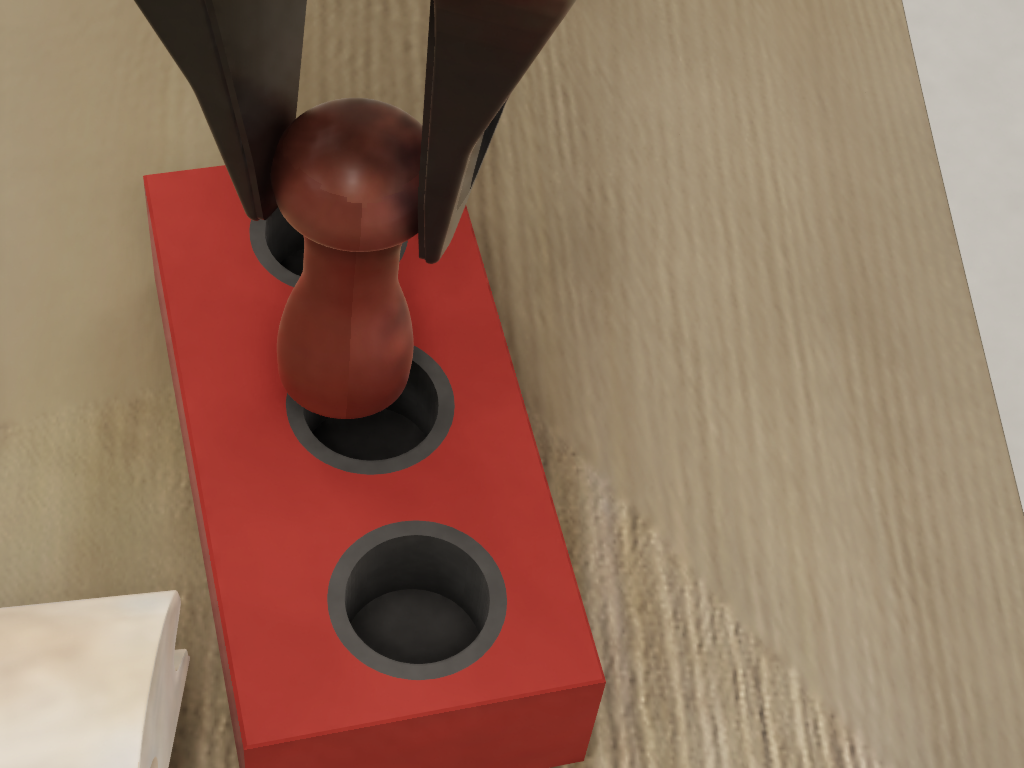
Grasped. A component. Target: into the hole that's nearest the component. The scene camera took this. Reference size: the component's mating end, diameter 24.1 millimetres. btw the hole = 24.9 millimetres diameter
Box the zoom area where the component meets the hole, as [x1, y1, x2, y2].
[90, 20, 550, 480]
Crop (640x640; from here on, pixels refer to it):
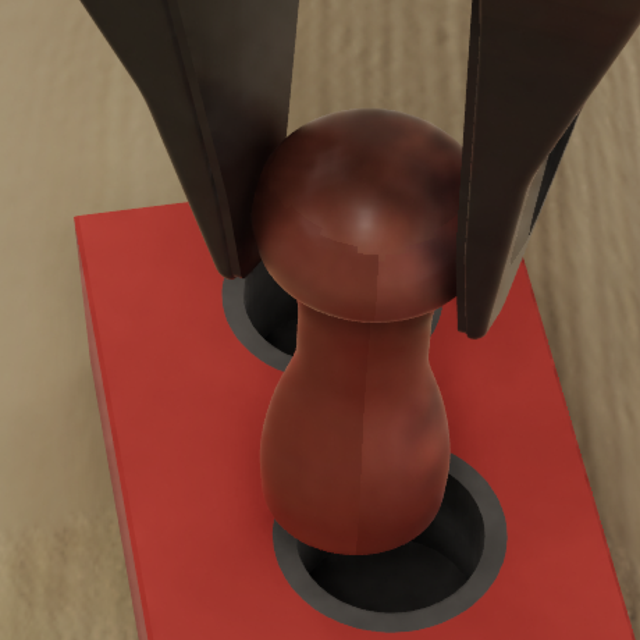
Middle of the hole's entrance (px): (390, 532)
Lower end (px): (352, 488)
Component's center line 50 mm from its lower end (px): (372, 204)
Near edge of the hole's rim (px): (388, 612)
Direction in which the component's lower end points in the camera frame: [-0.11, 0.65, 0.75]
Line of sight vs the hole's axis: 34 degrees
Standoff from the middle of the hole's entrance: 8.2 mm
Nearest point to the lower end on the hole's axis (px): (391, 497)
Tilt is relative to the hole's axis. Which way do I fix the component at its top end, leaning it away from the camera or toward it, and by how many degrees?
Toward the camera, 6°
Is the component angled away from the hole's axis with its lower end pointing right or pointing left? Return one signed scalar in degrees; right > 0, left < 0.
-2
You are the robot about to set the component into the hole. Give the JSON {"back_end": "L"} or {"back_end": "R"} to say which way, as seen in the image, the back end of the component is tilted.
{"back_end": "R"}
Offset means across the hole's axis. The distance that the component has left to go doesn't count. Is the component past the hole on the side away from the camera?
Yes
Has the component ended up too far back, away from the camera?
Yes
